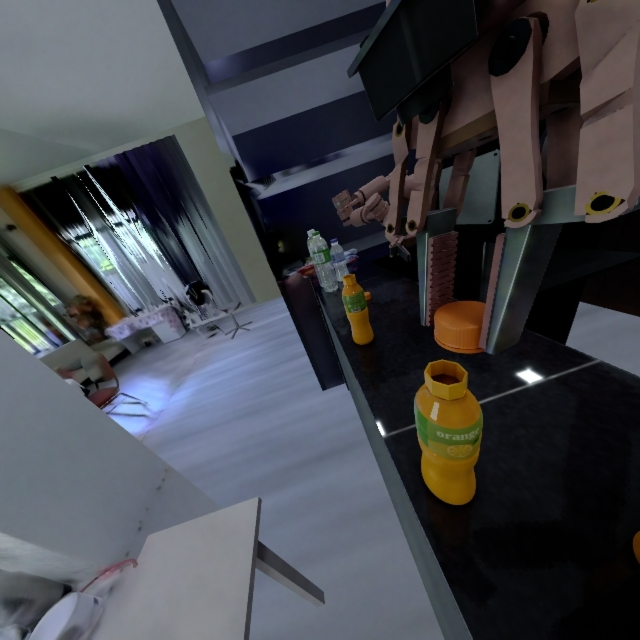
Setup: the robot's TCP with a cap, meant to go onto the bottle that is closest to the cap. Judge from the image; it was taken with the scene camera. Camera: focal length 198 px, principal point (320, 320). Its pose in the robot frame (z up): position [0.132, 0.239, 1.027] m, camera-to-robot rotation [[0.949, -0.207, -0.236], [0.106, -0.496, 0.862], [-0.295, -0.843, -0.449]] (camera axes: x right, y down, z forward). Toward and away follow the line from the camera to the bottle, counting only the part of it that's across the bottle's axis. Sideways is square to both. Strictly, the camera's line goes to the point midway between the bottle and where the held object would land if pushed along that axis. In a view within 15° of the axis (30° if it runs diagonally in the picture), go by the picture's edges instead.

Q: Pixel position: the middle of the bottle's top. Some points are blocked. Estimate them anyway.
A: (445, 372)
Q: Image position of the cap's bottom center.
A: (463, 335)
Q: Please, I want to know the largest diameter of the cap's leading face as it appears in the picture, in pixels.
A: 64 px
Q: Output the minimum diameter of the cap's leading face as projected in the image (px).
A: 32 px
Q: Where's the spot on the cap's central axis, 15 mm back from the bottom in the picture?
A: (463, 316)
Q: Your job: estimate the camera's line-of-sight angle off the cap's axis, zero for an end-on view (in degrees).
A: 51°
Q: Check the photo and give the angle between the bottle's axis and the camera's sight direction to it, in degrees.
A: 45°
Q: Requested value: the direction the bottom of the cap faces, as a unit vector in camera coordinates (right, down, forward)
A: [0.35, 0.82, 0.46]
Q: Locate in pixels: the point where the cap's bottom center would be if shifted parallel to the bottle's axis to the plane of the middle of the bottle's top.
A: (462, 372)
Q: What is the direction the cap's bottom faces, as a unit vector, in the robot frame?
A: [0.05, 0.03, -1.00]
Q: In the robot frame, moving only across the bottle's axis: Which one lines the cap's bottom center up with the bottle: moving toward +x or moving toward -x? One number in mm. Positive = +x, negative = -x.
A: -10.0
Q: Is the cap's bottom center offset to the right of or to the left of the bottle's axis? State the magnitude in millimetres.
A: right, 10.2 mm
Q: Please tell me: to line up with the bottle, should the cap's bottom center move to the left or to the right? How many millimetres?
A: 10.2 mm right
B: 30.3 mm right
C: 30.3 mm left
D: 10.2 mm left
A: D
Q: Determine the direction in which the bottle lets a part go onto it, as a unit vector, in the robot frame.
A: [0.00, 0.00, -1.00]
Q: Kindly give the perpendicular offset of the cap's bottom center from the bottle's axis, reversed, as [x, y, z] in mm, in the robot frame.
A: [-10.0, 2.6, 0.0]
